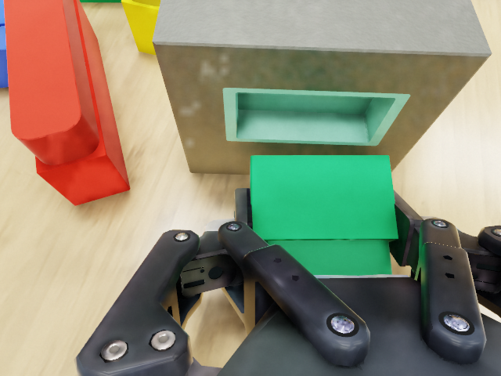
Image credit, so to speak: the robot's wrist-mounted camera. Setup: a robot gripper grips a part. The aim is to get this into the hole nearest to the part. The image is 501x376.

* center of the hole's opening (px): [308, 120]
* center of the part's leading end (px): [313, 166]
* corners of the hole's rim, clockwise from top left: [235, 92], [396, 98], [368, 142], [236, 138]
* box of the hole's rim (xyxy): [235, 92, 396, 142]
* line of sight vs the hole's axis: 53°
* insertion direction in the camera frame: [0.02, -0.90, 0.43]
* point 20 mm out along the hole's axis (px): [311, 159]
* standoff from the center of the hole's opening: 9 mm
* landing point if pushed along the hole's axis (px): [312, 151]
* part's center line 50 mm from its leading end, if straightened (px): [320, 268]
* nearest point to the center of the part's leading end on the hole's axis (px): [309, 137]
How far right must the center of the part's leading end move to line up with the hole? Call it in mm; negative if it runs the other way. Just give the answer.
-1
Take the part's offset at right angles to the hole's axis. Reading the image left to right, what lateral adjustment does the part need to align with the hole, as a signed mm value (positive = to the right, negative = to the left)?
-1 mm
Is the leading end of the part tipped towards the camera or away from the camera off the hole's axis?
towards
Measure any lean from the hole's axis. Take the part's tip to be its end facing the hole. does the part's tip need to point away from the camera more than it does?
yes
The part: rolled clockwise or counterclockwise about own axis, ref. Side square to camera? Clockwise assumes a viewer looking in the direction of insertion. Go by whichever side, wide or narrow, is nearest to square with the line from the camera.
clockwise
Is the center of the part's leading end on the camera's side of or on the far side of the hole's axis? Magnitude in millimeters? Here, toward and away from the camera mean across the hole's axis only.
far side, 26 mm
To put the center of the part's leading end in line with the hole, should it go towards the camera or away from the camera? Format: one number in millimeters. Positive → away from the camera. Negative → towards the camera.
-26
